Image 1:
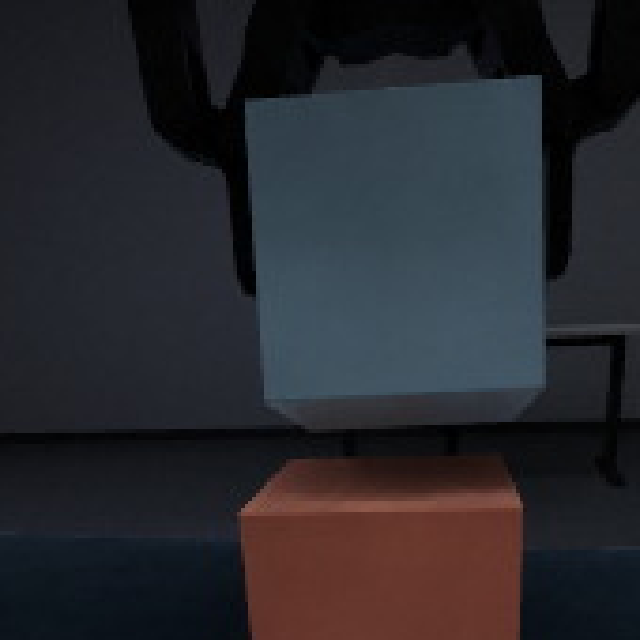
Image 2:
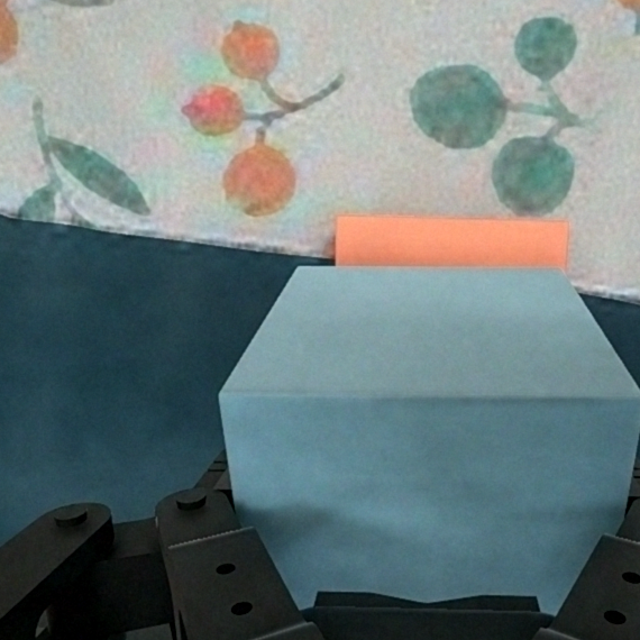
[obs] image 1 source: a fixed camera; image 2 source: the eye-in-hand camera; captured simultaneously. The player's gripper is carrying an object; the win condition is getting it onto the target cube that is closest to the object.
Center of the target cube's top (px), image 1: (387, 478)
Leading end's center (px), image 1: (406, 413)
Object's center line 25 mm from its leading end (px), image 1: (403, 325)
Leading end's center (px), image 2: (427, 383)
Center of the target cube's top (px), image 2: (447, 332)
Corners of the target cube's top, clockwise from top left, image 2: (334, 212), (572, 219), (555, 446), (332, 437)
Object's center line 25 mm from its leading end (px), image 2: (427, 431)
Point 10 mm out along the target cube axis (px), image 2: (448, 338)
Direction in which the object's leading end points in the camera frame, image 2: [0.03, -0.43, 0.90]
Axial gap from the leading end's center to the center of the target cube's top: 16 mm
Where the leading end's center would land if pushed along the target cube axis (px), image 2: (428, 371)
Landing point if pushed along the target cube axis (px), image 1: (408, 469)
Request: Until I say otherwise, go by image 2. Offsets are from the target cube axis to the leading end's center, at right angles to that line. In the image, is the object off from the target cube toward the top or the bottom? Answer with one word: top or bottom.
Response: bottom
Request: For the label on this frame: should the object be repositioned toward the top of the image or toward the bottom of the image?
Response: Top
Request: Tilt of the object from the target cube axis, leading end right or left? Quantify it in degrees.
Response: 1° left
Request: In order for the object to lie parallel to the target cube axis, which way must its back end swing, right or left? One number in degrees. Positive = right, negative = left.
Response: -1
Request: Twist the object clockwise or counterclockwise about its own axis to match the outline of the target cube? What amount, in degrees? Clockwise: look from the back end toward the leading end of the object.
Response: 1° clockwise
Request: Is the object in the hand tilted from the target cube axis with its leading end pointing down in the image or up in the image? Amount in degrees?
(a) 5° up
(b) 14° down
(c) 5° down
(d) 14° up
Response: d
